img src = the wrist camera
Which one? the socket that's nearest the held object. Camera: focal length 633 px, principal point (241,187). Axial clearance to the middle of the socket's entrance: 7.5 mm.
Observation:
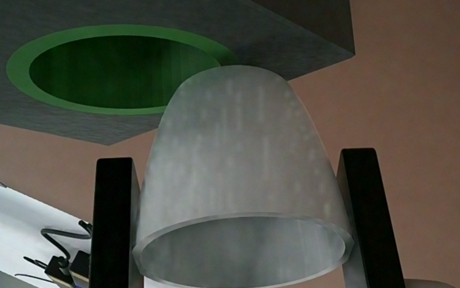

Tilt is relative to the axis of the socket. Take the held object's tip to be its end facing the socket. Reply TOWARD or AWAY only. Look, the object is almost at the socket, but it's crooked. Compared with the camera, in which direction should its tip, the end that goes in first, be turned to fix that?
TOWARD
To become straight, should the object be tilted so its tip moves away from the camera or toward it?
It should be tilted so its tip moves toward the camera.
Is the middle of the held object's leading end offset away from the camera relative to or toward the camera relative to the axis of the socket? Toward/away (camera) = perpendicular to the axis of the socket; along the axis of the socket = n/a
Toward
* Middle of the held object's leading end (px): (233,102)
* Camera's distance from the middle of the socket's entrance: 14.4 cm
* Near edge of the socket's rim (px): (117,35)
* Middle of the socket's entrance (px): (128,77)
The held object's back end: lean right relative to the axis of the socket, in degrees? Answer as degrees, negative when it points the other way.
-1
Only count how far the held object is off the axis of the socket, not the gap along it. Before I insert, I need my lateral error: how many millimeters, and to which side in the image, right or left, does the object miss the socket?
23 mm, right
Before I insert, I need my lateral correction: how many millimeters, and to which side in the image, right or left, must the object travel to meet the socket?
23 mm, left
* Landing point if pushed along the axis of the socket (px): (231,70)
